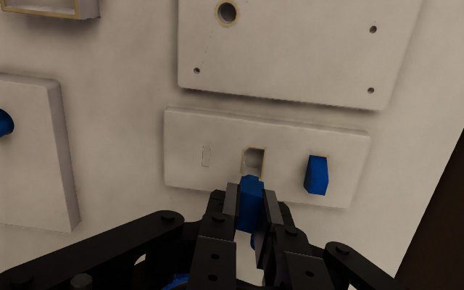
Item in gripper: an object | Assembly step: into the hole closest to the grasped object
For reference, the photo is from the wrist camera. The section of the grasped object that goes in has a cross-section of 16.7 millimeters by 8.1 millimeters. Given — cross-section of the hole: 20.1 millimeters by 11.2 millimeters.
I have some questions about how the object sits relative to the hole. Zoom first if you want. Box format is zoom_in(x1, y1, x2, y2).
zoom_in(180, 100, 320, 240)
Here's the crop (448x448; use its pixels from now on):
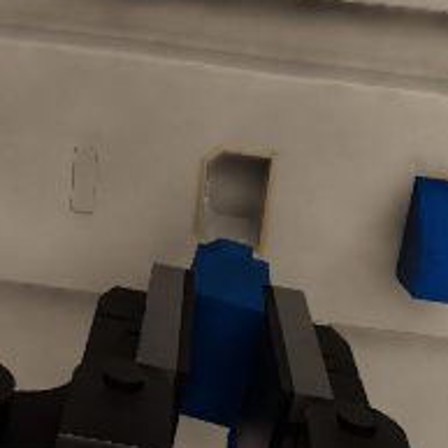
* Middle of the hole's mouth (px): x=234, y=202
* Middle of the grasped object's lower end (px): x=216, y=281
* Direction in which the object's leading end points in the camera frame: [0.05, -0.34, 0.94]
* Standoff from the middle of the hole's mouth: 15.7 mm
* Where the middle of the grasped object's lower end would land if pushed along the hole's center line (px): x=220, y=234
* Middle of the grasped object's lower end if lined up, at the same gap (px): x=230, y=248
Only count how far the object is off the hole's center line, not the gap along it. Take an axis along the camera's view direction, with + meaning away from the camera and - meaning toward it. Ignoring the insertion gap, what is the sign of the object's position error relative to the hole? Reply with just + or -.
+
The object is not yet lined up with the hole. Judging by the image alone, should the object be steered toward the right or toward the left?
Toward the right
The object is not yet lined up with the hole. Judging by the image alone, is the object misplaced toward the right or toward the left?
Toward the left
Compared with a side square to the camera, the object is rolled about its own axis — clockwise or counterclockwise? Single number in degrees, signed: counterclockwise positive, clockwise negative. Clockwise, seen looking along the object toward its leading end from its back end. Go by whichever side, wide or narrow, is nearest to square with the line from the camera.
-16.4
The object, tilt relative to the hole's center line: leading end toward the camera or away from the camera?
Away
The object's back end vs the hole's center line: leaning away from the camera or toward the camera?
Toward
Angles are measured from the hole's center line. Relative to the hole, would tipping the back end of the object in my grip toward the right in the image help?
No
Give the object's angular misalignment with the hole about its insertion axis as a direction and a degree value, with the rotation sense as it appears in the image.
clockwise 10.9 deg
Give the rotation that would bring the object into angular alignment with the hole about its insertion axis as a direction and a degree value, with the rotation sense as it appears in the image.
anticlockwise 10.9 deg
